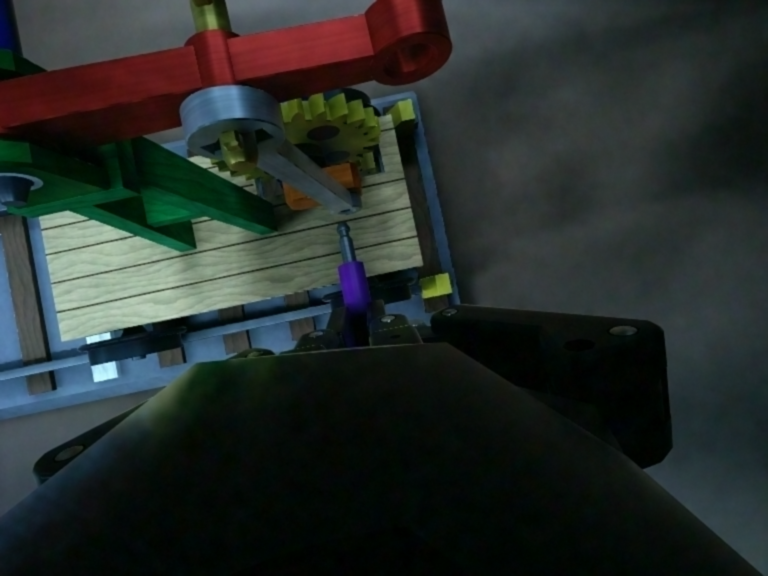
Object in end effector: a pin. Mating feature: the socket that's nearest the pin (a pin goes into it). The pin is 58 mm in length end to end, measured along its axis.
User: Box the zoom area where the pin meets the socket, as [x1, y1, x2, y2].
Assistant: [280, 180, 380, 280]
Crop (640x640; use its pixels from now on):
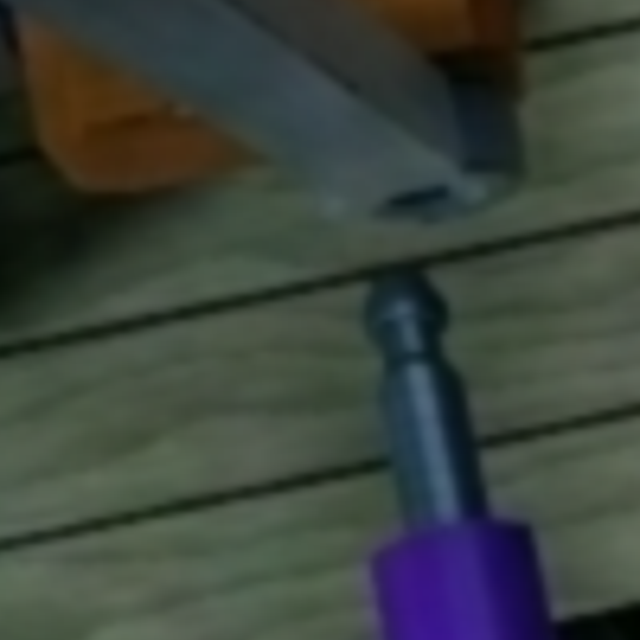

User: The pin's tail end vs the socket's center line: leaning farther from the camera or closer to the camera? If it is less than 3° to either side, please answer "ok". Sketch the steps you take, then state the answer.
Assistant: If it were straight, the pin would be seen about 79° from end-on
It's seen about 67° from end-on
Its tail end leans 79 - 67 = 12° closer to the camera, so its leading end points farther from the camera
Answer: Closer

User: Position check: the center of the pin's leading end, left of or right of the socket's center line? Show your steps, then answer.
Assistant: Leading end at (398, 281), socket at (428, 202)
Gap along the axis ≈ 5.6 mm
Pushed straight in, it lands at (381, 202)
Its miss has a component of 45.6 px left
Scale that way ≈ 14.32 px/mm
Offset = 45.6 / 14.32 = 3.2 mm
Answer: Left
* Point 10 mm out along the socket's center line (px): (457, 340)
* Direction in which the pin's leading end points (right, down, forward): [-0.21, -0.95, 0.24]
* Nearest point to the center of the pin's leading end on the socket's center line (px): (444, 280)
